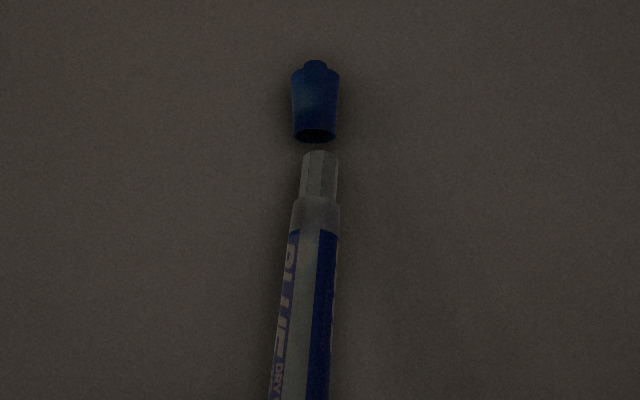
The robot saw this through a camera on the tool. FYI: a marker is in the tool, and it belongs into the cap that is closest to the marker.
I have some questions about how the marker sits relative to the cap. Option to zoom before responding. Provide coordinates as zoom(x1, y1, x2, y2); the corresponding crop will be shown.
zoom(270, 110, 450, 290)
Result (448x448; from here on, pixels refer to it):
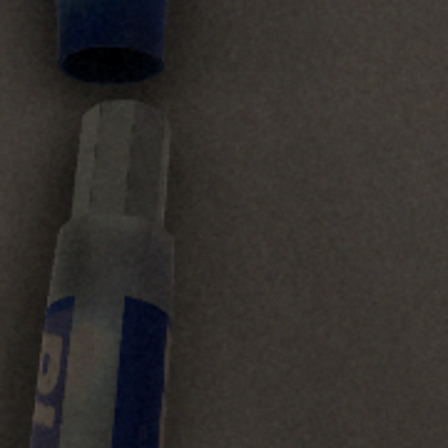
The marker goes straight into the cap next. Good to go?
No. Swing the marker's back end 4° right and 12° to the far side, pivoting on its leading end. Move the marker 2.5 mm left and 2.5 mm to the far side. Then push it straight in.
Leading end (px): (127, 123)
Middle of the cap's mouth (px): (110, 65)
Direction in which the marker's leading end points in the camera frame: [0.08, -0.89, 0.45]
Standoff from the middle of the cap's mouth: 9.8 mm
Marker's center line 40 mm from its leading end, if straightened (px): (124, 400)
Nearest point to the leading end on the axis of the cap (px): (110, 128)
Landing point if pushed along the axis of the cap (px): (127, 59)
